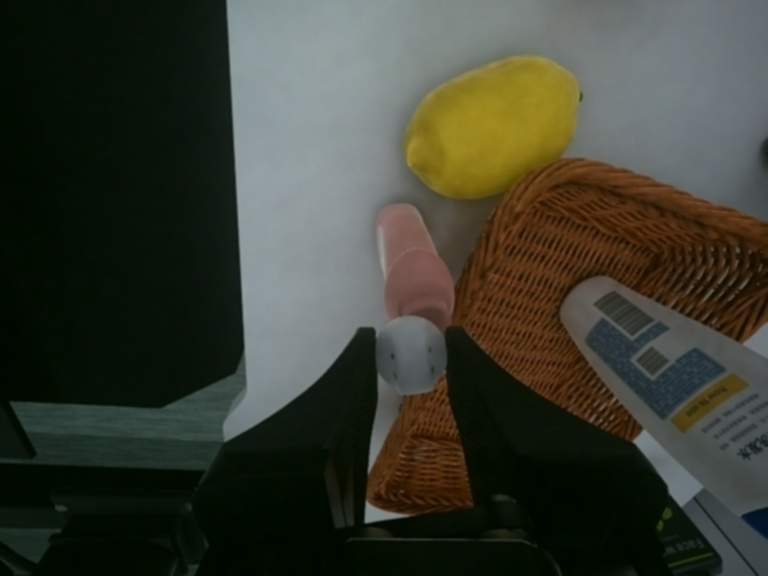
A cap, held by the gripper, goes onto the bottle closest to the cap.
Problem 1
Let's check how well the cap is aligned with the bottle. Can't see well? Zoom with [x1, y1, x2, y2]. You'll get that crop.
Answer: [310, 240, 490, 420]
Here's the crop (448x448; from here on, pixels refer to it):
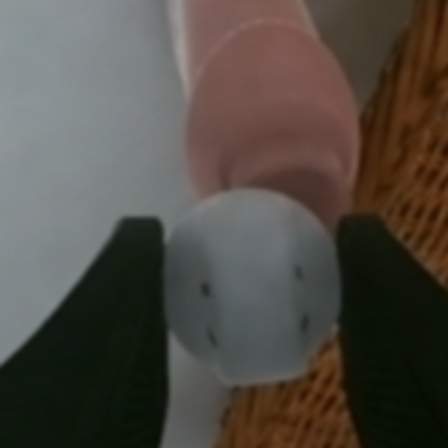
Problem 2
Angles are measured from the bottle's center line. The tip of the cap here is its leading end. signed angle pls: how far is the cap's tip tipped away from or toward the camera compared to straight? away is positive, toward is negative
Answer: +24°
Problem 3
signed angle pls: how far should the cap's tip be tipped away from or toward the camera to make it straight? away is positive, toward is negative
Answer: -24°
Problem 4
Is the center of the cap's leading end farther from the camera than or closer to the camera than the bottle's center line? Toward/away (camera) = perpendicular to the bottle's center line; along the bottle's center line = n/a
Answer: Farther
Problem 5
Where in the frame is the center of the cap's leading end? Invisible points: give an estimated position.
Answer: (248, 276)
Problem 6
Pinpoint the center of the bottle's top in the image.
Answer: (294, 208)
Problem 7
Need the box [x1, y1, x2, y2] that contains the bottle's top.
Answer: [236, 158, 352, 254]
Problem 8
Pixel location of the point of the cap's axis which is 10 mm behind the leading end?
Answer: (253, 296)
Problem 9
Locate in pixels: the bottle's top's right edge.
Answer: (352, 194)
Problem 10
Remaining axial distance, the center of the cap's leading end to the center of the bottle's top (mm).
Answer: 8.4 mm
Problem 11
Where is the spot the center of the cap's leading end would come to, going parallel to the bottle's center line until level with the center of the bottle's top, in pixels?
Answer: (241, 242)
